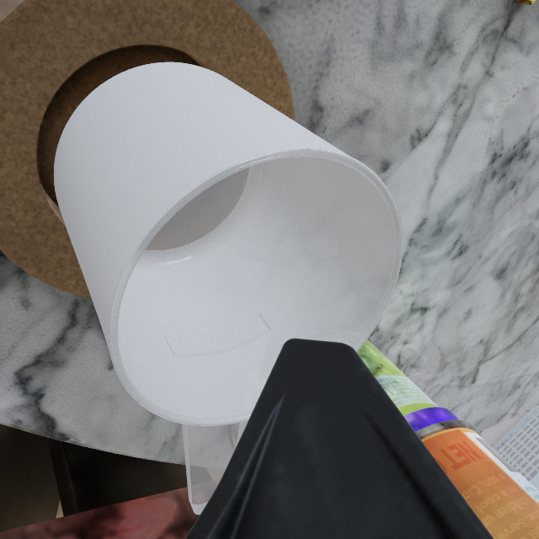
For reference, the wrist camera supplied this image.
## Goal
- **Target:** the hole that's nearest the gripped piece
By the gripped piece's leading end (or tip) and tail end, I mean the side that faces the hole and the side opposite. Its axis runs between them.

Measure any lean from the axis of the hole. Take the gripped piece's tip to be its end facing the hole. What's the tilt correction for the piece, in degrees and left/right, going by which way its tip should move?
2.0° left
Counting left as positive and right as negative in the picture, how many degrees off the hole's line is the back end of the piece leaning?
2.0°
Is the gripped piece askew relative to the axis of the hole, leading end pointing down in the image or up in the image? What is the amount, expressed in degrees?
Up, 2.4°
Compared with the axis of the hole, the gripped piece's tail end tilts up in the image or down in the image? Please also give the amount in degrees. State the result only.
Down, 2.4°
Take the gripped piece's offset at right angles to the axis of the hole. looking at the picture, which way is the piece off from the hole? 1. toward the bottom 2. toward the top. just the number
2
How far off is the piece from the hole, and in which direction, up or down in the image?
3.2 mm up
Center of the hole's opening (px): x=153, y=161
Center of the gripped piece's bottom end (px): x=167, y=171
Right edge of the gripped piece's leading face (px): x=261, y=154
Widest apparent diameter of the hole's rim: 216 px
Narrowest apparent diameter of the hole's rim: 207 px
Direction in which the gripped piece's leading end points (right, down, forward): [-0.45, -0.54, 0.71]
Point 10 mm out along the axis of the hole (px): x=168, y=176
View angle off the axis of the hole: 26.1°
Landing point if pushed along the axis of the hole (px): x=145, y=149
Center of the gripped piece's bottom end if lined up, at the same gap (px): x=175, y=184
